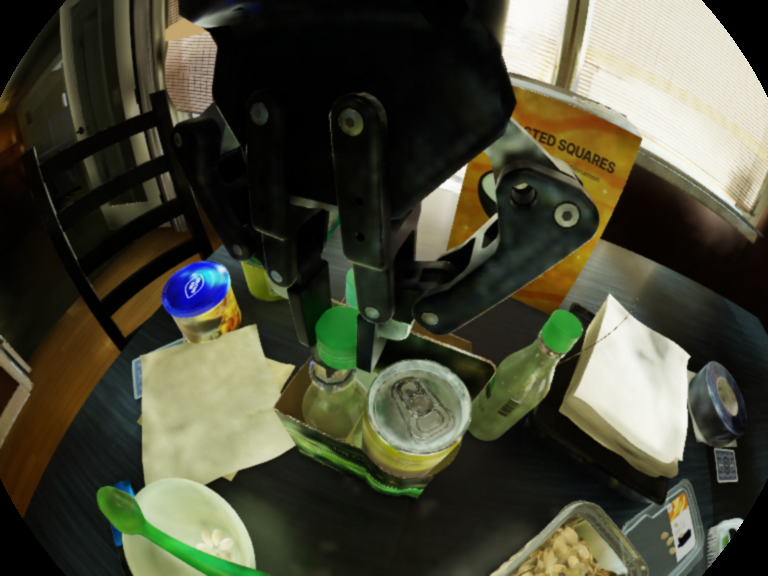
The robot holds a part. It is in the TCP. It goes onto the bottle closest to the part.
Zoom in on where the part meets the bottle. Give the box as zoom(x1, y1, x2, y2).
zoom(300, 300, 400, 400)
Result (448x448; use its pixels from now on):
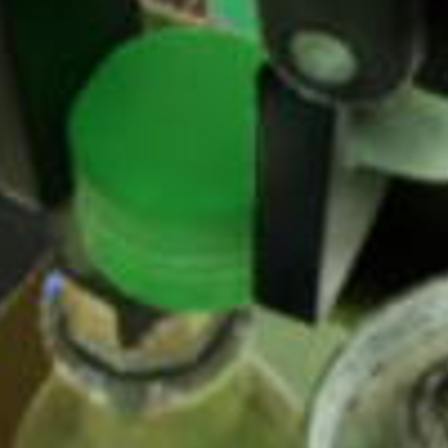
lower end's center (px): (199, 219)
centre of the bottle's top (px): (137, 231)
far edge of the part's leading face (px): (191, 129)
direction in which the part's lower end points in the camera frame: [-0.08, 0.73, 0.68]
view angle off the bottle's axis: 34°
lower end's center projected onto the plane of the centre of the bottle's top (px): (200, 235)
